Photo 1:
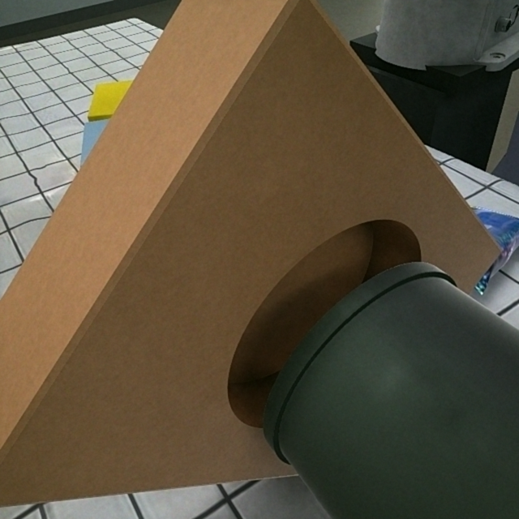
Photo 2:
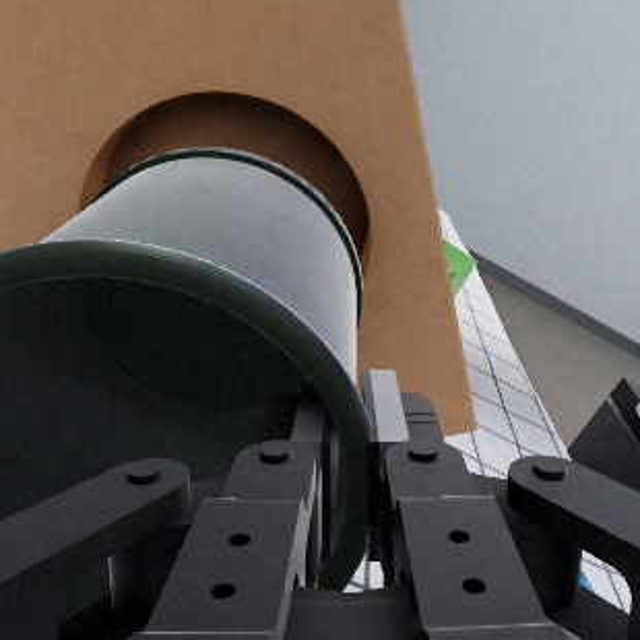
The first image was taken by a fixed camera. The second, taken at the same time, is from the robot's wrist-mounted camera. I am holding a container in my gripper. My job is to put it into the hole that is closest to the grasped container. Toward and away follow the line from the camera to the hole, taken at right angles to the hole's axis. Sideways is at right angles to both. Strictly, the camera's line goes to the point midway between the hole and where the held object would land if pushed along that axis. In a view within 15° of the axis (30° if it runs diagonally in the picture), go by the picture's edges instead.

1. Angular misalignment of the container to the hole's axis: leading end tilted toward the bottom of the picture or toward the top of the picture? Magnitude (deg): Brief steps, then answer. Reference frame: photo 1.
Leading end at [361, 363]
50 mm back along its center line: [485, 481]
If it were straight, that would be at [487, 478]
The difference has a component of 4.0 px toward the bottom of the picture
At about 3.56 px/mm, that's 4.0 / 3.56 = 1.1 mm
Its back end leans asin(1.1 / 50) = 1° that way, so its leading end points toward the top of the picture
=> Up, 1°
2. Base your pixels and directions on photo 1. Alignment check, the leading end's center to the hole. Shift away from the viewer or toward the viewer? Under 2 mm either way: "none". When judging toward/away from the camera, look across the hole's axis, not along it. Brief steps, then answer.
Photo 1: leading end at [361, 363], hole at [333, 331]
Photo 2: leading end at [219, 289], hole at [227, 239]
Let g be the gap along the axis, d the offset away from photo 1's camera, and s the offset downward in photo 1
s ≈ 1.8 mm
In photo 1 it looks 14.1 mm out along the axis: 0.89 g + 0.46 d = 14.1
In photo 2 it looks 14.2 mm out along the axis: 0.34 g + 0.84 d + 0.42 s = 14.2
Solving: g = 9.6 mm, d = 12.1 mm
=> Toward
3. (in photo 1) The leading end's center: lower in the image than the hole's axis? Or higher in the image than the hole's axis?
Lower
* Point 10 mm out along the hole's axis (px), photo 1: [354, 350]
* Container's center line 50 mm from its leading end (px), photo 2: [181, 370]
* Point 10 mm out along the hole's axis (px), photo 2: [222, 250]
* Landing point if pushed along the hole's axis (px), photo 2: [224, 277]
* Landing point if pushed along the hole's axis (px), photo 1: [342, 346]
